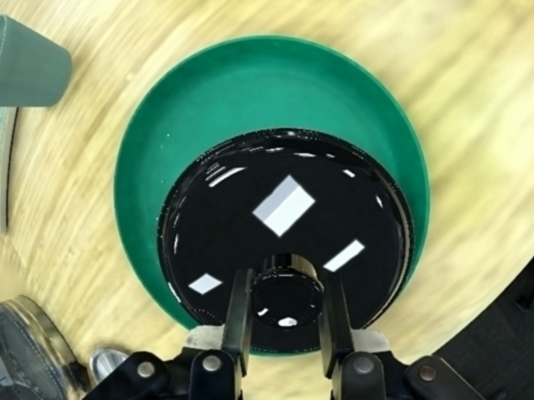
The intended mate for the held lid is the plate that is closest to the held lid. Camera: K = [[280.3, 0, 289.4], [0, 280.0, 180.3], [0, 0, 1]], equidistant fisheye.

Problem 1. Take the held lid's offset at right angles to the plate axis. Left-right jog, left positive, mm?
21 mm

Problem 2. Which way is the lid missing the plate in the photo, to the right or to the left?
It's missing it to the right.

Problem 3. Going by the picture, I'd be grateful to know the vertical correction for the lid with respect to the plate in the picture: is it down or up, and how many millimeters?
Up, 23 mm

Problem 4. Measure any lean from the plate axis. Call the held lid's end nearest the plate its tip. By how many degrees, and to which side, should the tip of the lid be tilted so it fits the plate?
8.3° to the right

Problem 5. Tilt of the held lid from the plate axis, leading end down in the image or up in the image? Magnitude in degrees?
11.9° up

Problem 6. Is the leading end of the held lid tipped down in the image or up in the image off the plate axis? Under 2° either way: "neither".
up
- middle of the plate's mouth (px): (249, 208)
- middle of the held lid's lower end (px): (285, 264)
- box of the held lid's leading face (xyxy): [158, 128, 413, 350]
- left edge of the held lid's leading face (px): (161, 262)
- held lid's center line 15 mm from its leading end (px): (285, 284)
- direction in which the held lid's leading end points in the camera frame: [-0.01, -0.26, 0.96]
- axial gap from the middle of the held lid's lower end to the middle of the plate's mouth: 17 mm
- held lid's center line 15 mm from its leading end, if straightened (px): (280, 277)
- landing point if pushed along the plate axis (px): (290, 253)
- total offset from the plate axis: 31 mm
